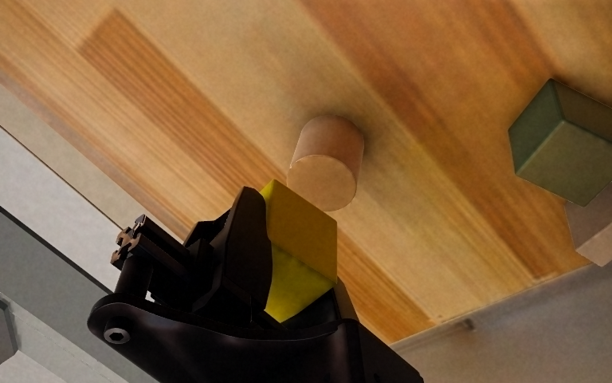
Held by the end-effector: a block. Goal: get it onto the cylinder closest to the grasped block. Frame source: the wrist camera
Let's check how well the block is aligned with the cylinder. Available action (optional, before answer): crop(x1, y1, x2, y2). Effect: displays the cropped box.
crop(110, 70, 410, 370)
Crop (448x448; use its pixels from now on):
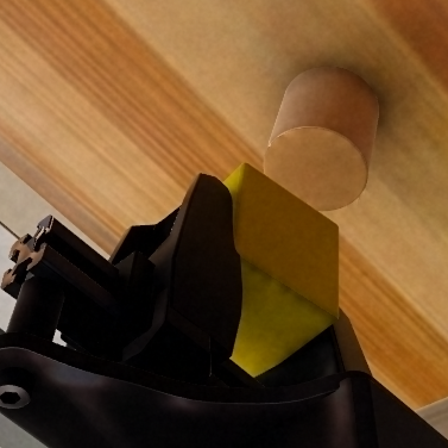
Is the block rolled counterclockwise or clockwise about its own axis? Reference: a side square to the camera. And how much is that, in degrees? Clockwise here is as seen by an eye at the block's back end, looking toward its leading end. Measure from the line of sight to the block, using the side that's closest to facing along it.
clockwise, 34°
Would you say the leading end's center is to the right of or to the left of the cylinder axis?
left
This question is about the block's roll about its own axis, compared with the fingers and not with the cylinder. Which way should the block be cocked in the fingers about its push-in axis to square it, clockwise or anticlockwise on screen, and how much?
clockwise, 10°
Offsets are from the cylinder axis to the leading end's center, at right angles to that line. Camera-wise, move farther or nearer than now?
Farther
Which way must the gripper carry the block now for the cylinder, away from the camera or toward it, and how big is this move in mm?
Away from the camera, 7.0 mm.
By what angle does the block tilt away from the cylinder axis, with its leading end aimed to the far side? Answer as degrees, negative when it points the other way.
2
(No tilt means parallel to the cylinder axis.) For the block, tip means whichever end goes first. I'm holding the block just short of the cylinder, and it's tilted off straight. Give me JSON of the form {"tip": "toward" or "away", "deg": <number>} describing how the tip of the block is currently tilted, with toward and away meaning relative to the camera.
{"tip": "away", "deg": 2}
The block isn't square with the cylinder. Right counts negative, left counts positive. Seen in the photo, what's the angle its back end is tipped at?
-7°
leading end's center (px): (252, 229)
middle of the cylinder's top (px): (314, 171)
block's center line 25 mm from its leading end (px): (243, 311)
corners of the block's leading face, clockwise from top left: (165, 234), (245, 158), (341, 224), (259, 292)
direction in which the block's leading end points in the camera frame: [0.04, -0.62, 0.78]
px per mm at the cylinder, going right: 3.8
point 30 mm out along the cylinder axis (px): (295, 248)
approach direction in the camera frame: [0.17, -0.61, 0.77]
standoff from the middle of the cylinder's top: 0.0352 m
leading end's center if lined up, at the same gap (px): (291, 263)
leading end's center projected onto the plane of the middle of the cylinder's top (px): (280, 139)
